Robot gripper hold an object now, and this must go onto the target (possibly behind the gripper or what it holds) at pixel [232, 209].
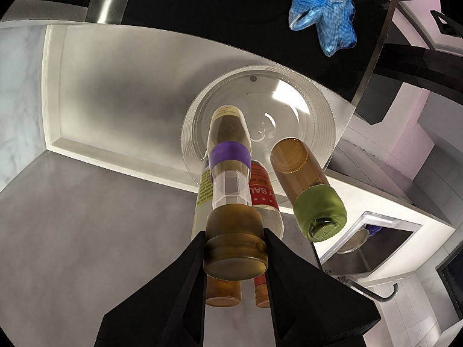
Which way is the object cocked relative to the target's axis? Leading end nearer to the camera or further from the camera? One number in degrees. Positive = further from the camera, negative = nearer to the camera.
-4
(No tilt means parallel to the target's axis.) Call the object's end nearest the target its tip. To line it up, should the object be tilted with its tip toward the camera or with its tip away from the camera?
Tilt it 4° with its tip away from the camera.
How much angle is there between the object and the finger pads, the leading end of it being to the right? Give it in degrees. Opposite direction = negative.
1
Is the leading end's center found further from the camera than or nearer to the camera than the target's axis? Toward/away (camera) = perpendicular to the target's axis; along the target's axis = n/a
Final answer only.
Nearer
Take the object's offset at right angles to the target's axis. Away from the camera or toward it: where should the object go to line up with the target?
Away from it
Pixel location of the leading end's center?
x=234, y=221
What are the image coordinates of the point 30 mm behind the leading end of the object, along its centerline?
x=235, y=265
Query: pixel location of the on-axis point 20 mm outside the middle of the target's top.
x=233, y=232
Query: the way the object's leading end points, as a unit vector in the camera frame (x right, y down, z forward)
[-0.01, -0.61, 0.79]
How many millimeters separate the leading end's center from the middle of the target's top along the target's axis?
14.9 mm
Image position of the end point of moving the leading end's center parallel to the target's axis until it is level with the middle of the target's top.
x=233, y=204
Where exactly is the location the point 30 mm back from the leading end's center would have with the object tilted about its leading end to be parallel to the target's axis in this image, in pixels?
x=236, y=264
